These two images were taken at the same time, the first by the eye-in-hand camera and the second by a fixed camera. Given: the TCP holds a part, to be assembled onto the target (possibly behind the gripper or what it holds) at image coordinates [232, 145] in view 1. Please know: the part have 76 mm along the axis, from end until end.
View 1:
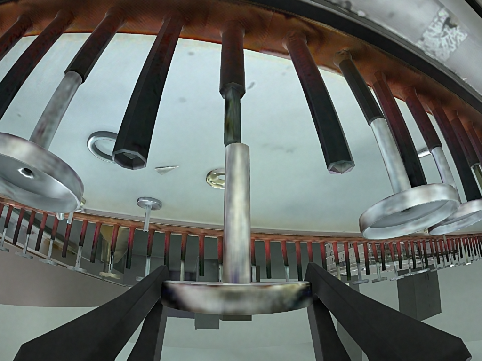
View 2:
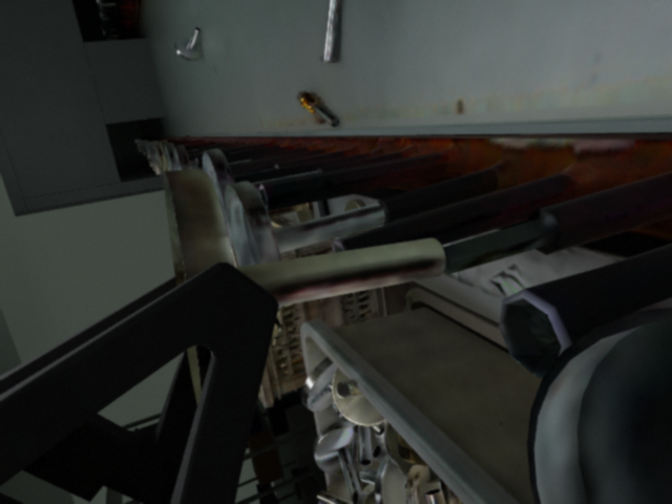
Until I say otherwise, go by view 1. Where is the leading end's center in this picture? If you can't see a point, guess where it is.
[237, 148]
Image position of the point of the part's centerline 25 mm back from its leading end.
[237, 194]
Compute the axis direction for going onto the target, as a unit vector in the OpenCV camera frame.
[0.01, -0.88, 0.47]
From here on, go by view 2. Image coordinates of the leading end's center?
[434, 257]
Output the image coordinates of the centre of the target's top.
[442, 261]
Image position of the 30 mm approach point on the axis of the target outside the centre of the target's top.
[356, 287]
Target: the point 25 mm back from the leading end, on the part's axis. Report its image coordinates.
[362, 269]
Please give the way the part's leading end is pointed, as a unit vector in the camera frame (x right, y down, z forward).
[0.92, -0.14, 0.36]
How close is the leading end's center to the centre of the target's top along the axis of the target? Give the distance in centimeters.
0.09 cm
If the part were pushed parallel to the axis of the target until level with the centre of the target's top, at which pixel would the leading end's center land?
[436, 256]
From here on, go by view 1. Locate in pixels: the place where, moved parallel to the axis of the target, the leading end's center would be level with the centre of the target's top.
[237, 147]
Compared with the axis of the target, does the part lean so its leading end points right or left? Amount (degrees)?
0°
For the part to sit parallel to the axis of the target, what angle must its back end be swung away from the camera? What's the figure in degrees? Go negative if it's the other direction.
-6
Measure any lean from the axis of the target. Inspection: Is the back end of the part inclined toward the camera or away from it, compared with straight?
The back end is inclined 6° away from the camera.
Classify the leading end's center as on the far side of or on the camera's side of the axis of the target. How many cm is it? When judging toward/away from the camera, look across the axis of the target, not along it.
0.16 cm to the far side
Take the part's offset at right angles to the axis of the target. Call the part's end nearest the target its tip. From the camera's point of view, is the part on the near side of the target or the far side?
The far side.
